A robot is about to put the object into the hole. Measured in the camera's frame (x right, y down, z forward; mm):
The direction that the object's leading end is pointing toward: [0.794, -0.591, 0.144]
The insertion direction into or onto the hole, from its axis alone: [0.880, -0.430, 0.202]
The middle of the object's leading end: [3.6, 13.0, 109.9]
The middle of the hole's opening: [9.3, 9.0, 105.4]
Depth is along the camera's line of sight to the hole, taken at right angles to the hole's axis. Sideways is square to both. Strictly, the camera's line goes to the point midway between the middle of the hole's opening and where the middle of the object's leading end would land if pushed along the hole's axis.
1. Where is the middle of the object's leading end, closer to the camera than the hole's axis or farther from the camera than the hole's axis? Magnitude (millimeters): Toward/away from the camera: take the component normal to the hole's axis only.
5.9 mm farther

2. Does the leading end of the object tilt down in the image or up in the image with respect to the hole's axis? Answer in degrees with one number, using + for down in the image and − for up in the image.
-10

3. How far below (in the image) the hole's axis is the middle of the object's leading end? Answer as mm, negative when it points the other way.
0.4

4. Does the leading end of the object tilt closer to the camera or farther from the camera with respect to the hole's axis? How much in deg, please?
4° closer
